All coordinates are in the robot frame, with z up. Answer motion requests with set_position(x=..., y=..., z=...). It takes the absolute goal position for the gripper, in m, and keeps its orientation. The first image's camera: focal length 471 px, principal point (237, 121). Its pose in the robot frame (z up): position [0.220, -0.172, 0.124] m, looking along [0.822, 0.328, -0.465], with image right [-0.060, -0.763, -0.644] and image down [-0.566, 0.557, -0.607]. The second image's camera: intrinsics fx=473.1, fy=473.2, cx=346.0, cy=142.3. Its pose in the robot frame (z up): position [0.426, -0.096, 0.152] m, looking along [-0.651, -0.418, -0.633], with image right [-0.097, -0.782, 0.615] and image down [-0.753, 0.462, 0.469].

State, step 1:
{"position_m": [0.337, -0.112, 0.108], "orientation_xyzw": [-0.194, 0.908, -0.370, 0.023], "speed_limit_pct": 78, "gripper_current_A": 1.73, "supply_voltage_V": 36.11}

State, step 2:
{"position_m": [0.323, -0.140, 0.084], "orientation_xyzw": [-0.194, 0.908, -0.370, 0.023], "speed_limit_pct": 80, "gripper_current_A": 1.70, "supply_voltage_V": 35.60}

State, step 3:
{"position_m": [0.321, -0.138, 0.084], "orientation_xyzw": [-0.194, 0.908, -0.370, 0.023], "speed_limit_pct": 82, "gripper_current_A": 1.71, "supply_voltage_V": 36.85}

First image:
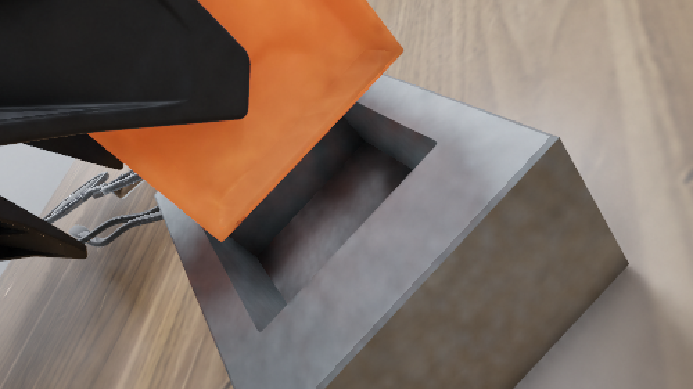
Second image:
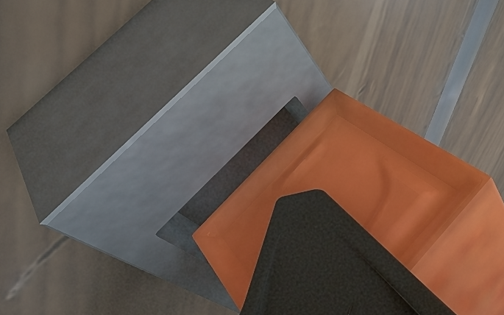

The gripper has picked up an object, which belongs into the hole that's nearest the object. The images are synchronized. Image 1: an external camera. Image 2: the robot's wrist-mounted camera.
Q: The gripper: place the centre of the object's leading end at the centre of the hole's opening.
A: set_position(x=0.314, y=-0.132, z=0.068)
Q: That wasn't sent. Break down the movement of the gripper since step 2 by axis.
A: [-0.002, 0.002, 0.000]
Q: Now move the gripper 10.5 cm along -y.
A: set_position(x=0.321, y=-0.243, z=0.084)
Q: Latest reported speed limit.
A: 82%
